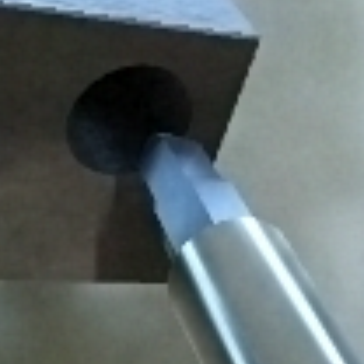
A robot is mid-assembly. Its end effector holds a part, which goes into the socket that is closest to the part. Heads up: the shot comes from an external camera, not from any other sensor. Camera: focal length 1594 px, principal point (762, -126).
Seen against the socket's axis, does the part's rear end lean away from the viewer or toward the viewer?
toward

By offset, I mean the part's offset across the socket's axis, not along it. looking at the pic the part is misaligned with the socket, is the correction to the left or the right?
to the left

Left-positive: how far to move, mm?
1 mm

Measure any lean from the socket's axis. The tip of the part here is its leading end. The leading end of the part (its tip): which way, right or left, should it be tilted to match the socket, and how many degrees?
Left, 2°

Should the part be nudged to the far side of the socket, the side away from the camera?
No

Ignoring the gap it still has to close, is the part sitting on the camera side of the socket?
No
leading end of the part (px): (158, 142)
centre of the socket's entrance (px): (130, 120)
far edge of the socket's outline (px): (157, 162)
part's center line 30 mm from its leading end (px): (263, 333)
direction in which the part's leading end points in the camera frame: [-0.54, -0.31, 0.78]
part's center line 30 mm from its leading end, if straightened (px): (291, 348)
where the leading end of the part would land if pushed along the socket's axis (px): (149, 128)
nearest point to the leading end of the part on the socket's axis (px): (139, 133)
